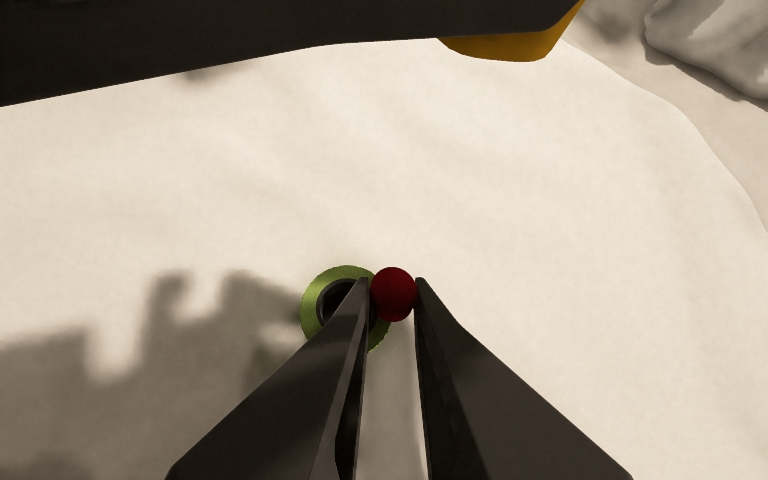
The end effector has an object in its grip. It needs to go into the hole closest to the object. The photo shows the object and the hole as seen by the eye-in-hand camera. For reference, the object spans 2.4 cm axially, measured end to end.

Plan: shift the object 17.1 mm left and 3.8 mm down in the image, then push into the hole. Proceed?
No. Tilt the object's top 2° right and 4° up in the image, pivoting on its lower end. Then make that move, and guide it straight in.
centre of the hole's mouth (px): (347, 309)
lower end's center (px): (391, 298)
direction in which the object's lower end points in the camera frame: [-0.08, 0.30, 0.95]
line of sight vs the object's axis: 9°
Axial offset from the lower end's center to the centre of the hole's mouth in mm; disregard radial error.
Can't tell exactly when looking along the axis: about 0 to 9 mm. A side view would settle it.
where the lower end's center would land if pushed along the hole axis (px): (390, 300)
